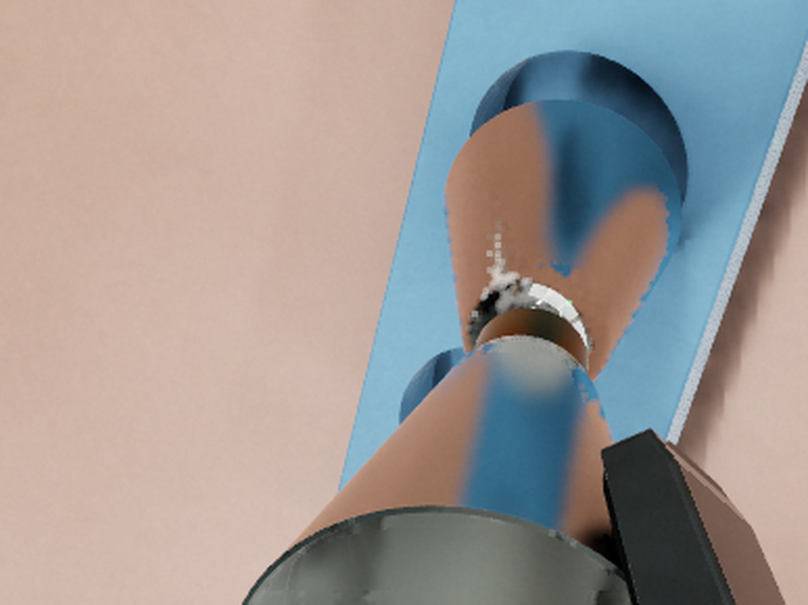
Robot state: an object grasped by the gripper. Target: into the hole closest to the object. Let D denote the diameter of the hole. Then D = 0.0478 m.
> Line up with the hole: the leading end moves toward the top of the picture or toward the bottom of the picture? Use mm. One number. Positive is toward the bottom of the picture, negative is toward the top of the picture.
-3

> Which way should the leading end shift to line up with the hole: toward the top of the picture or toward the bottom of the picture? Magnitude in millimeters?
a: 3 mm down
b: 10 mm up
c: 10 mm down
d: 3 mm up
d

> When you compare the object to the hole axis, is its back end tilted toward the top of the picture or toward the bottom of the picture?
down

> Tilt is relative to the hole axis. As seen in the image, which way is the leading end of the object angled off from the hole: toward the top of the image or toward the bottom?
top

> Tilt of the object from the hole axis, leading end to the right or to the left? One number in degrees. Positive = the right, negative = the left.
-15

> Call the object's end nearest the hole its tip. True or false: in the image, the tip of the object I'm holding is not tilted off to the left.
False
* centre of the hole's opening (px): [574, 163]
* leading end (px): [561, 211]
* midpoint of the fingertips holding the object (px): [451, 552]
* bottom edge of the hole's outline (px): [573, 271]
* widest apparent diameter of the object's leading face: 238 px
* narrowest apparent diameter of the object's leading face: 215 px
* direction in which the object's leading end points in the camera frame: [0.10, -0.32, 0.94]
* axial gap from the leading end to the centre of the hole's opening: 19 mm
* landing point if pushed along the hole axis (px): [592, 181]
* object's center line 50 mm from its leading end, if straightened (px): [452, 318]
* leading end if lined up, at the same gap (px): [542, 192]
